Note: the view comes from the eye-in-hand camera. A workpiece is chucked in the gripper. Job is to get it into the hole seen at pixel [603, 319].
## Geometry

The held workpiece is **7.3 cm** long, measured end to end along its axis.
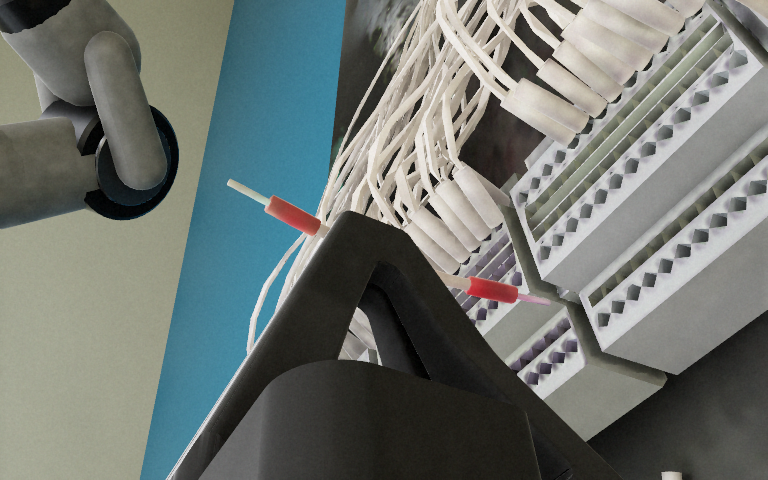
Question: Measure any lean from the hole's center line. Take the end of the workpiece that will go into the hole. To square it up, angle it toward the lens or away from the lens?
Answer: Away from the lens
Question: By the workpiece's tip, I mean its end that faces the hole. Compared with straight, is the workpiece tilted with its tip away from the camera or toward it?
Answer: It's tilted with its tip toward the camera.
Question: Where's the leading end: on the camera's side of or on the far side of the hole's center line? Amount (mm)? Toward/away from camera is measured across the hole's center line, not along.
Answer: Camera's side, 7 mm
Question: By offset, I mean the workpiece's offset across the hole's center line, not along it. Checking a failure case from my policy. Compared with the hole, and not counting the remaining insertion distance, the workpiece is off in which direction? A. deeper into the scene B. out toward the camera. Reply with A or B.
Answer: B
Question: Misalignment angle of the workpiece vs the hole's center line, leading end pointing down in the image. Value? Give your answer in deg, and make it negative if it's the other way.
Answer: 1
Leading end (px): [549, 303]
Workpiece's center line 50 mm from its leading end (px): [341, 226]
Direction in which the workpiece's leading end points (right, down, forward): [0.88, 0.33, 0.35]
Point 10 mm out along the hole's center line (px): [572, 309]
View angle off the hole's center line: 46°
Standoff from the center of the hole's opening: 22 mm
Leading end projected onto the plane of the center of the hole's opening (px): [622, 328]
